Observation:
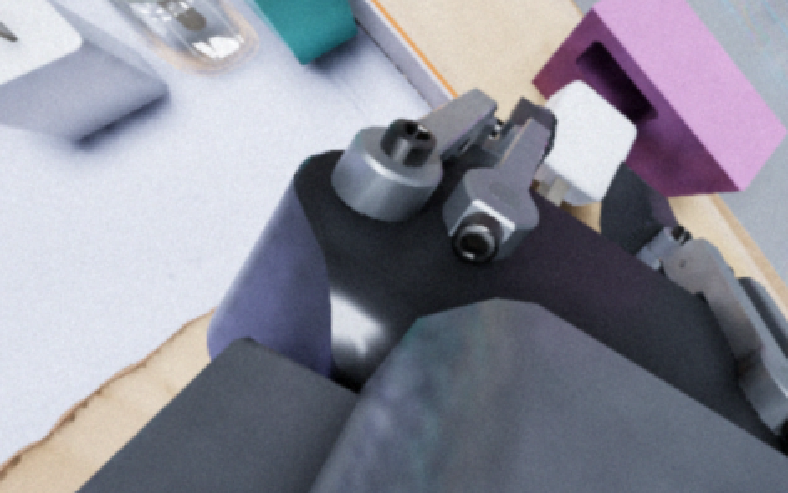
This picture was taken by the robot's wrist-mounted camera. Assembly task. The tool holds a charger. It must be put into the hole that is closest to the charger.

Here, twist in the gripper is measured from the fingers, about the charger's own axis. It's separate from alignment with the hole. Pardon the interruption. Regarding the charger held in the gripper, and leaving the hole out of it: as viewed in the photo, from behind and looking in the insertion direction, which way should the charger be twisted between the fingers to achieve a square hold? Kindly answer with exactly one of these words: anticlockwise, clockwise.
anticlockwise
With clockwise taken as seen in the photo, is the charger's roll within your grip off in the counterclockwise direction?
No
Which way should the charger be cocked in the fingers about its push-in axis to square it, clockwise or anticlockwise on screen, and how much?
anticlockwise, 7°
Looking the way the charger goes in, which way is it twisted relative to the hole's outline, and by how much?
Clockwise, 5°
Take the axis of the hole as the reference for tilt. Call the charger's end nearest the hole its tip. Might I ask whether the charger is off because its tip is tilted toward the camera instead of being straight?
No
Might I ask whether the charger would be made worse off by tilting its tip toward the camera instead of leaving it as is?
No
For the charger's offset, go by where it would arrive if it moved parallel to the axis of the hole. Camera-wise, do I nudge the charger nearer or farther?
nearer
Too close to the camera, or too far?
Too far.
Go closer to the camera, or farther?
Closer.
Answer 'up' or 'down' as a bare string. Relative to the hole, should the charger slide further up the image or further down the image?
up
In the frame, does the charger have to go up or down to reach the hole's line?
It has to go up in the frame.
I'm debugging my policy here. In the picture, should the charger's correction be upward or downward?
Upward
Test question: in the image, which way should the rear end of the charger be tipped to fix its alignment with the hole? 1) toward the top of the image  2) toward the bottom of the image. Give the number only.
1
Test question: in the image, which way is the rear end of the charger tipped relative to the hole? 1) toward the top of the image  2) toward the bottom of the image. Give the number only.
2
